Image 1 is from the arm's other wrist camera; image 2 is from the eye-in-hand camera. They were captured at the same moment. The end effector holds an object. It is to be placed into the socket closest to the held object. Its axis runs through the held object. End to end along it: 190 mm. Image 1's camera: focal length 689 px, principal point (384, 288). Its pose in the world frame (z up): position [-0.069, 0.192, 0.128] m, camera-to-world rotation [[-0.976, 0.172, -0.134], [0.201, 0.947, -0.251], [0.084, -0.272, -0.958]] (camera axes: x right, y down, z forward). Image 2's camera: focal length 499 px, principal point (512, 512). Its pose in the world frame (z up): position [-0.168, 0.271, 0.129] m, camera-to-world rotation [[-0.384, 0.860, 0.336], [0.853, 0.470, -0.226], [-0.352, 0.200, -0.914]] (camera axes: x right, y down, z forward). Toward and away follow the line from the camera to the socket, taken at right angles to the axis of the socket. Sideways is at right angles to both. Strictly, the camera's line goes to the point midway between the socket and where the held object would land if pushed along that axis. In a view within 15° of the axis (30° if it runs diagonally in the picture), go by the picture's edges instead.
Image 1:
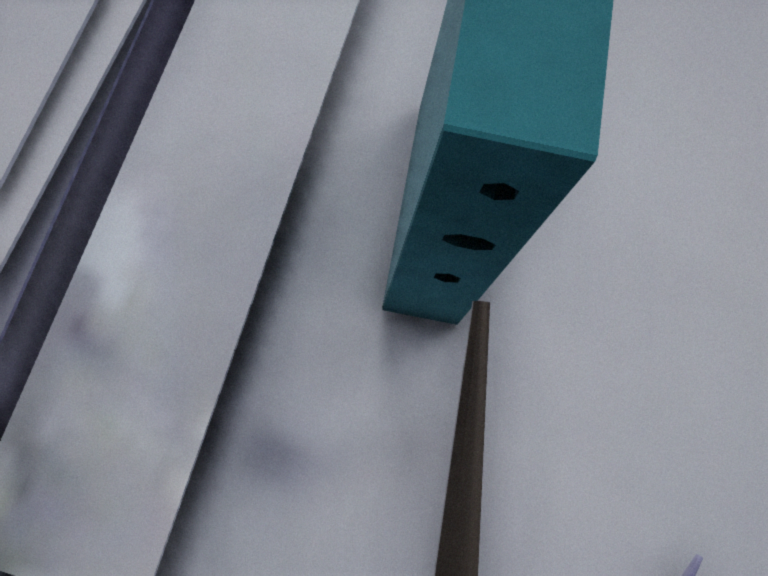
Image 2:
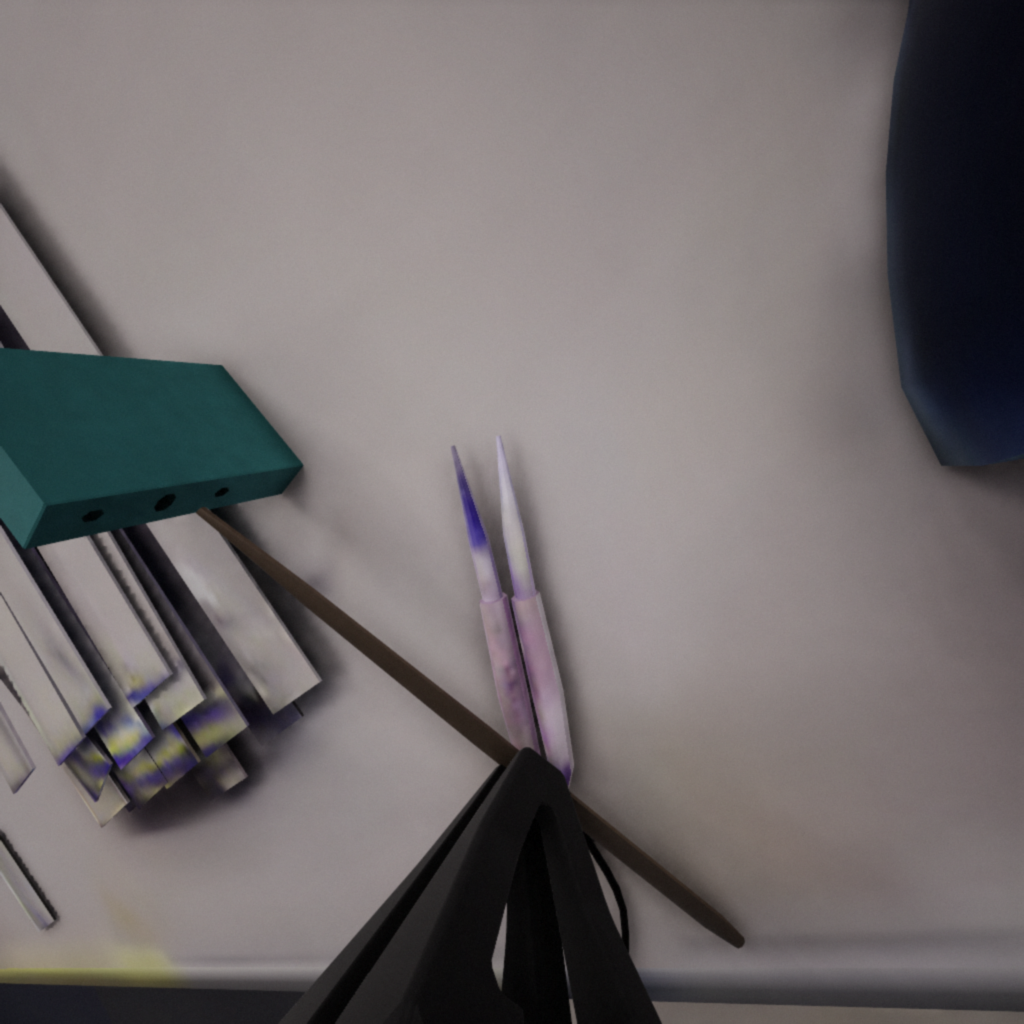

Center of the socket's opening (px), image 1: (468, 242)
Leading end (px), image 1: (481, 301)
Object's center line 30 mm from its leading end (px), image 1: (460, 528)
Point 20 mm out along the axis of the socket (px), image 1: (445, 391)
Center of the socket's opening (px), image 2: (165, 502)
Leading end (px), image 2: (200, 510)
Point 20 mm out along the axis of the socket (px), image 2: (212, 562)
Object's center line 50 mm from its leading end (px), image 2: (352, 631)
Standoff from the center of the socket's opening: 6.5 mm
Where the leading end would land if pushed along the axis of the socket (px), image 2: (185, 491)
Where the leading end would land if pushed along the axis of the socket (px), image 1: (487, 257)

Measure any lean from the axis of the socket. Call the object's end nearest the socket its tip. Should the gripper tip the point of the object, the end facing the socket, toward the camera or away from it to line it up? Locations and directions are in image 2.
Away from it

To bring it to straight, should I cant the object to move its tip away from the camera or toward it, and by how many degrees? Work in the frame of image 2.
Tip away from the camera, 3.4°

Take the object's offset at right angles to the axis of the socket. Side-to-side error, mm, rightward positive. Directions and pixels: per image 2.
5.3 mm

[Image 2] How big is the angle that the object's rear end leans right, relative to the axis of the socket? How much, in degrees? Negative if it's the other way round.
12.1

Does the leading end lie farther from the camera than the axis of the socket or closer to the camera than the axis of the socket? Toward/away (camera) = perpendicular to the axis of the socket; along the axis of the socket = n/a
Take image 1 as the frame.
Farther

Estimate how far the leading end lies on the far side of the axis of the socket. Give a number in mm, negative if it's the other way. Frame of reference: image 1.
4.5
